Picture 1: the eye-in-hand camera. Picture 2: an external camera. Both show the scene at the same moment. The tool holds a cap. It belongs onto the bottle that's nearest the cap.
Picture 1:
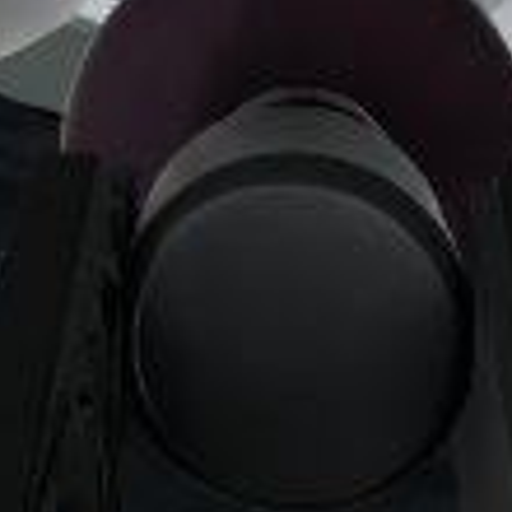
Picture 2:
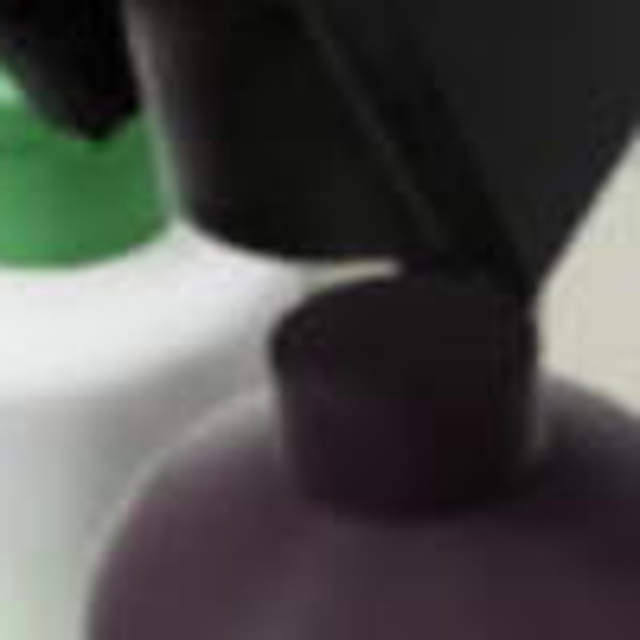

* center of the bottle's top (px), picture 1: [302, 205]
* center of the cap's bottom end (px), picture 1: [291, 259]
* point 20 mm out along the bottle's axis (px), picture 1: [306, 247]
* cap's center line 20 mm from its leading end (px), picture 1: [293, 329]
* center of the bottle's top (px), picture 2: [405, 339]
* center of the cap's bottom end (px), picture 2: [365, 161]
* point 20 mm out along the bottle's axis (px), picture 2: [390, 147]
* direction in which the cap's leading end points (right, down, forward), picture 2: [0.00, 0.77, 0.64]
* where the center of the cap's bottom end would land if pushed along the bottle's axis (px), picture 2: [381, 342]
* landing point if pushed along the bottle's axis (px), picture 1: [289, 218]

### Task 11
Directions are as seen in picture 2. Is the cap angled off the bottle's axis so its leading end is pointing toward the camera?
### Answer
no

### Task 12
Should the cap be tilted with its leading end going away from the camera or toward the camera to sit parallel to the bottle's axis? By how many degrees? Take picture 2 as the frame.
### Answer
toward, 3°

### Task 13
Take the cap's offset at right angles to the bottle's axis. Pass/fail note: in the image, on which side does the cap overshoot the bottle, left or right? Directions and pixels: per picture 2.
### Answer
Left

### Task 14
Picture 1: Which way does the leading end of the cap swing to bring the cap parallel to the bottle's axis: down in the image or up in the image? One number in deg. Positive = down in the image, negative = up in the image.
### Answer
3
